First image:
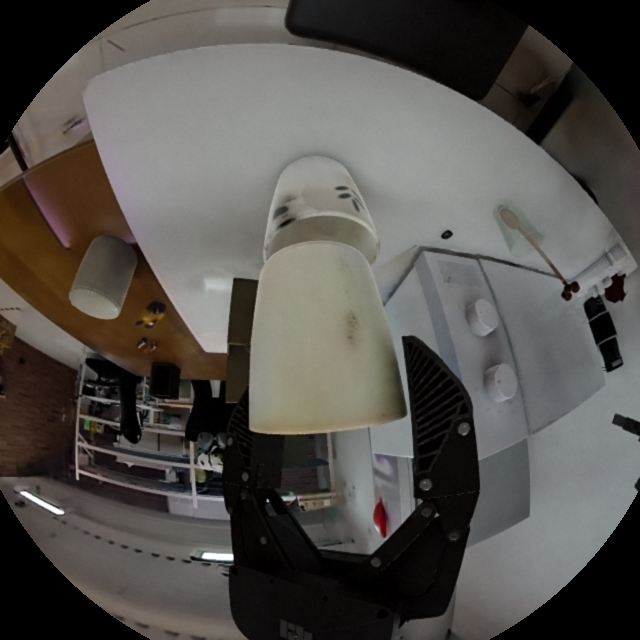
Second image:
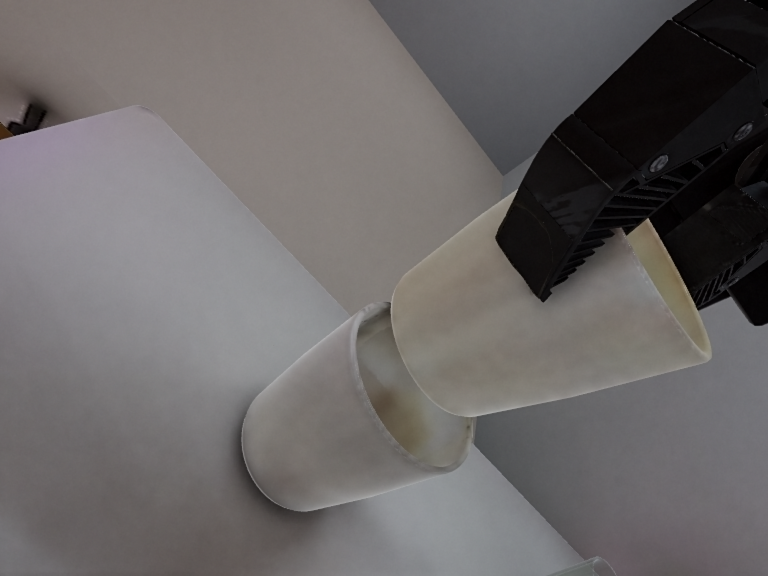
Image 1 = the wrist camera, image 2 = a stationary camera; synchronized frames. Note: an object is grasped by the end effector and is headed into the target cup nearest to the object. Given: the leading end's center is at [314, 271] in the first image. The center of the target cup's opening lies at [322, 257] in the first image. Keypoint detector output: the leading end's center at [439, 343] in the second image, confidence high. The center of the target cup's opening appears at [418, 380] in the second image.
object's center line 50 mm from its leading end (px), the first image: [322, 349]
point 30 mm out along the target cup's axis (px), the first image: [326, 294]
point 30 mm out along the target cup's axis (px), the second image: [472, 351]
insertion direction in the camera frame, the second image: [-0.72, 0.49, 0.49]
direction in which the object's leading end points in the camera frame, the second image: [-0.71, 0.43, 0.55]
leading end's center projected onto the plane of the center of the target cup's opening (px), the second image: [410, 359]
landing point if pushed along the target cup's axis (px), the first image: [313, 250]
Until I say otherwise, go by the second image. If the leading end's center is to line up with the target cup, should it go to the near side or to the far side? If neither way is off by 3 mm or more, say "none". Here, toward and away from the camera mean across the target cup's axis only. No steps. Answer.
none
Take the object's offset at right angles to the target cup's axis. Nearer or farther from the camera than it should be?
farther
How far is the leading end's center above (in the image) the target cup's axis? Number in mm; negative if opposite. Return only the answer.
10
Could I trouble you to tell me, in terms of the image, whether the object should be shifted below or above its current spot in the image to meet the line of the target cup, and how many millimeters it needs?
Below, 10 mm
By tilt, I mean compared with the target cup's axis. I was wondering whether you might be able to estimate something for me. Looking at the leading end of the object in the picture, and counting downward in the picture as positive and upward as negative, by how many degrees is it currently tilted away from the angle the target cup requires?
-3.9°
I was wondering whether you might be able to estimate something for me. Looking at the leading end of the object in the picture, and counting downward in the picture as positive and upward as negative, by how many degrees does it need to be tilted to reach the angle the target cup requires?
+3.9°
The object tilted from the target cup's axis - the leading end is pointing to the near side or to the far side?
far side
